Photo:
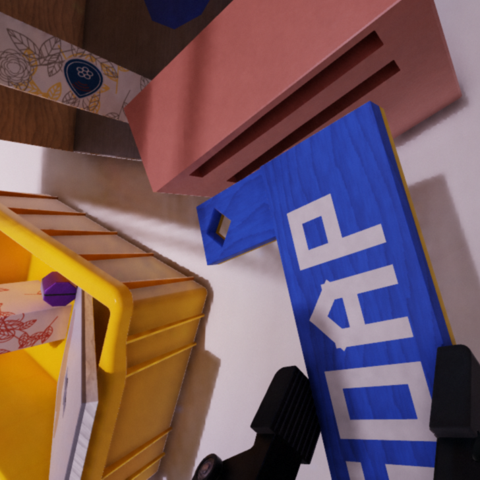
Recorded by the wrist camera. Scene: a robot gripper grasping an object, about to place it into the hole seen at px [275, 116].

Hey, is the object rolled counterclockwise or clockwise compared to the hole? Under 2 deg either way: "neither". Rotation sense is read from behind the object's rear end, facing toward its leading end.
counterclockwise
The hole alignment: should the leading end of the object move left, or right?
right
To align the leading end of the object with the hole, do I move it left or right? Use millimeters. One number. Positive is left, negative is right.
-7.6
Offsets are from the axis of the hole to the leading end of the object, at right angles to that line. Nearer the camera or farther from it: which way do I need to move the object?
Farther from it.
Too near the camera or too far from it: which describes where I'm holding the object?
Too near the camera.
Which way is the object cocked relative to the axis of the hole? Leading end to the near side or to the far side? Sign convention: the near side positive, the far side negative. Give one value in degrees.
0
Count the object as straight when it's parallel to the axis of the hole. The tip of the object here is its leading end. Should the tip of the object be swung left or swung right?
It should be swung left.
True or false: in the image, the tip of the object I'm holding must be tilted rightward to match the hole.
False
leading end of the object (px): [272, 165]
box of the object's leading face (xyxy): [196, 100, 382, 206]
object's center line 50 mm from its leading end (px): [307, 313]
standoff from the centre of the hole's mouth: 16.9 mm
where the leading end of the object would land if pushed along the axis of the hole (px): [254, 123]
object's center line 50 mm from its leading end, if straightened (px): [333, 304]
